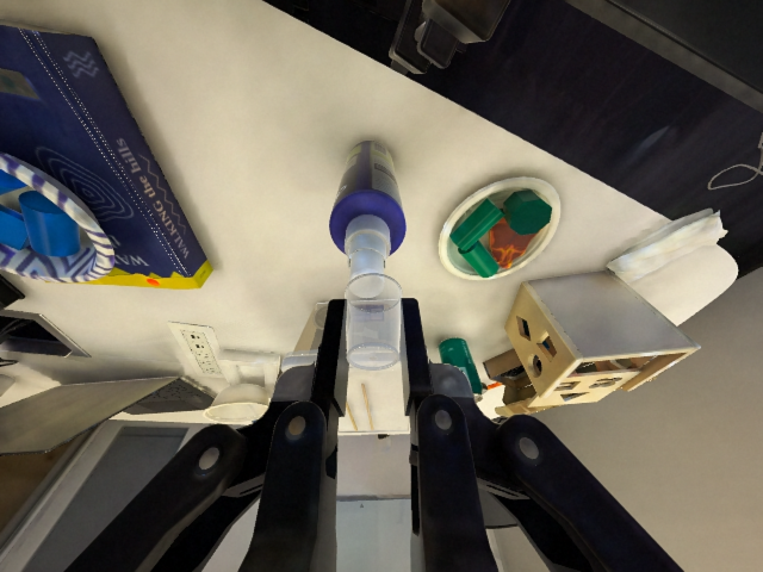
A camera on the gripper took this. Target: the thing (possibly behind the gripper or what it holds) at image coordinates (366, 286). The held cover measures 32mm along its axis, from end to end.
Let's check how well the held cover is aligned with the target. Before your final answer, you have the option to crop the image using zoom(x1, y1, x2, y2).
zoom(300, 200, 460, 360)
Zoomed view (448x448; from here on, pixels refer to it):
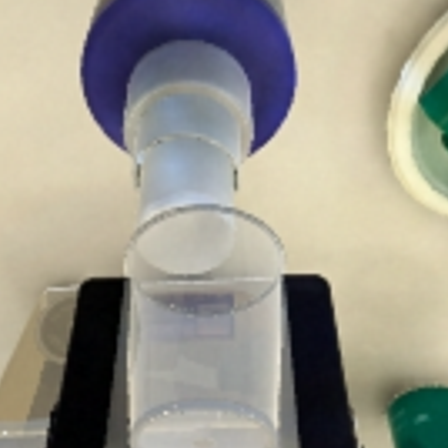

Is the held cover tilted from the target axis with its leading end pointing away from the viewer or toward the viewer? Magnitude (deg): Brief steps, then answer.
If it were straight, the held cover would be seen about 46° from end-on
It's seen about 47° from end-on
Its back end leans 47 - 46 = 1° away from the viewer, so its leading end points toward the viewer
Answer: Toward, 1 degree

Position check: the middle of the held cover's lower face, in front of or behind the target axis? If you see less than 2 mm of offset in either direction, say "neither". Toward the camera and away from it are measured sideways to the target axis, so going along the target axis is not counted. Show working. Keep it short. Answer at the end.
Leading end at (205, 263), target at (185, 242)
Gap along the axis ≈ 7.5 mm
Pushed straight on, it lands at (205, 231)
Its miss has a component of 11.6 px toward the viewer
Scale that way ≈ 4.2 px/mm
Offset = 11.6 / 4.2 = 2.8 mm
Answer: In front

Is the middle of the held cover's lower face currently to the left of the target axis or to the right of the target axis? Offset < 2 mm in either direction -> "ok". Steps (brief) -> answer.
Leading end at (205, 263), target at (185, 242)
Gap along the axis ≈ 7.5 mm
Pushed straight on, it lands at (205, 231)
Its miss has a component of 20.2 px to the right
Scale that way ≈ 5.83 px/mm
Offset = 20.2 / 5.83 = 3.5 mm
Answer: Right

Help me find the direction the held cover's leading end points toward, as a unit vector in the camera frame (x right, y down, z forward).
[-0.02, -0.70, 0.71]

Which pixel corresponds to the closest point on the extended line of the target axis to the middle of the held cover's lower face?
(184, 274)
